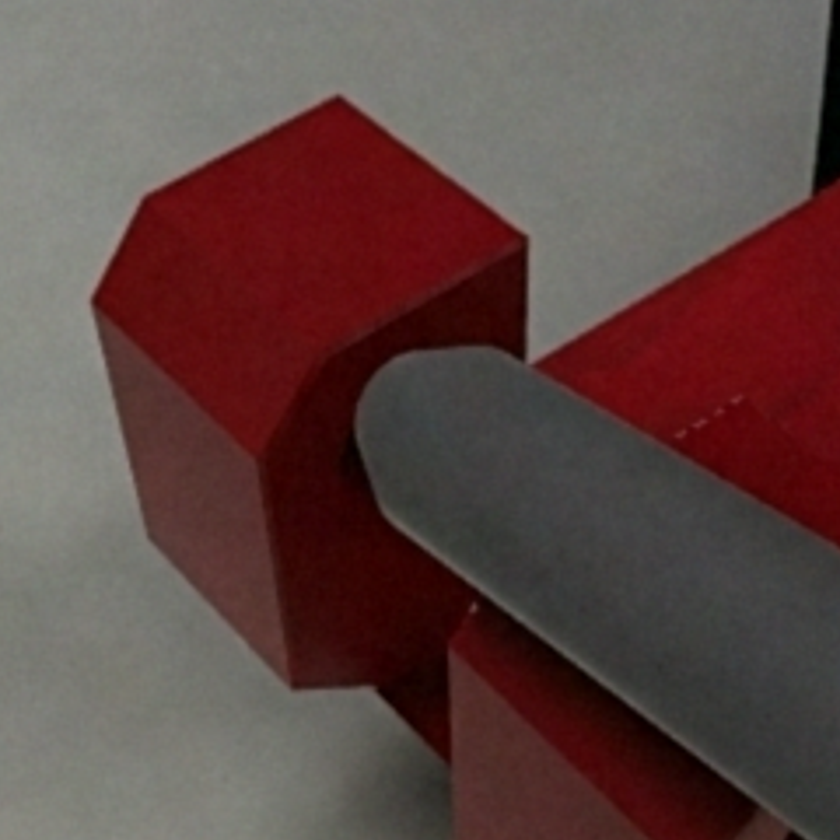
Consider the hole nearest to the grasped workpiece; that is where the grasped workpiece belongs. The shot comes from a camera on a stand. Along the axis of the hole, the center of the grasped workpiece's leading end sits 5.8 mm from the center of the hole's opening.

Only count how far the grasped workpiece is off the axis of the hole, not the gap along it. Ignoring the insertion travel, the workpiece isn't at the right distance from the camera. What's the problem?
It's too close to the camera.
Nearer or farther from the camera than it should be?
nearer
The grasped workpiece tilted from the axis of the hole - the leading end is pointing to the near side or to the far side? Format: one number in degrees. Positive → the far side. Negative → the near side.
14
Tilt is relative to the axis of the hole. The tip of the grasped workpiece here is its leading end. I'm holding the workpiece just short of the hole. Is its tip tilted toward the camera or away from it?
Away from the camera.
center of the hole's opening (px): (417, 449)
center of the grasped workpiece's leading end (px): (402, 408)
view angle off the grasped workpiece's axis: 40 degrees
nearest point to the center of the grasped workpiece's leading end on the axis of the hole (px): (491, 515)
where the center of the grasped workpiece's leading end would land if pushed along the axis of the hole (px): (322, 337)
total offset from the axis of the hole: 11.0 mm
